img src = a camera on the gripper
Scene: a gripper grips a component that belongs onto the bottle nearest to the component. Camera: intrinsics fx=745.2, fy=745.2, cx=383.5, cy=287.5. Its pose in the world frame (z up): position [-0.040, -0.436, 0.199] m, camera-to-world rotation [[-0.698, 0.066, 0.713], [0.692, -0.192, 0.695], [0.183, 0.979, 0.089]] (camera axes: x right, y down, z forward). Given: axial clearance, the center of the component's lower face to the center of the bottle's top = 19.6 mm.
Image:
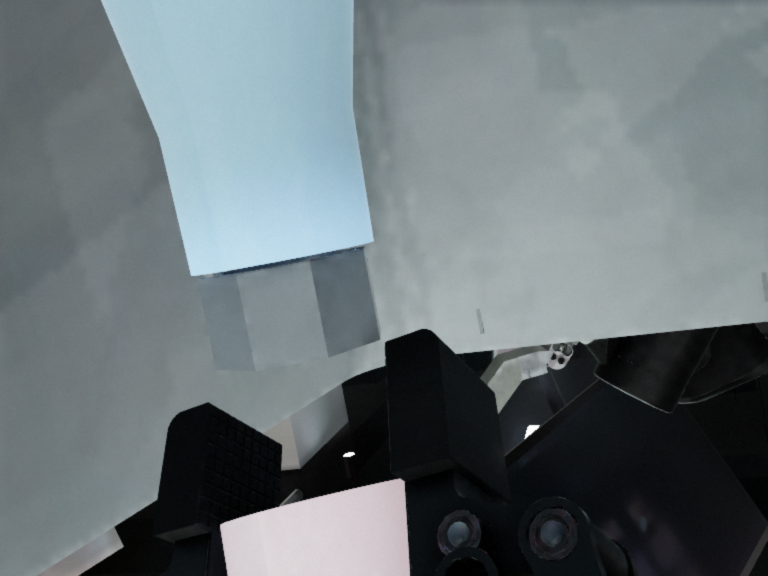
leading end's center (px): (332, 498)
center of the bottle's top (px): (301, 349)
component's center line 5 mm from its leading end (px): (339, 536)
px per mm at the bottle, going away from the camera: 1.0
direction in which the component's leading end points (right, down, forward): [-0.23, -0.93, 0.29]
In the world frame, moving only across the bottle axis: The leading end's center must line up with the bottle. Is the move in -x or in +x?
+x
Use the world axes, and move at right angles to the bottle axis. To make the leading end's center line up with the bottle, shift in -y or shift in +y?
+y
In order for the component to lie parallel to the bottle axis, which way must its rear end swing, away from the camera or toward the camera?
away
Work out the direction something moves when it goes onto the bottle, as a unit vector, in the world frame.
[0.00, 0.00, -1.00]
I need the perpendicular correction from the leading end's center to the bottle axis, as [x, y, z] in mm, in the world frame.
[6.4, 4.8, 0.0]
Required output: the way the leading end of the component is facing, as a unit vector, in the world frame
[0.30, 0.22, -0.93]
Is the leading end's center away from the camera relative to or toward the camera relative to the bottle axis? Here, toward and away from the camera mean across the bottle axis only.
toward
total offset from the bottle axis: 8 mm
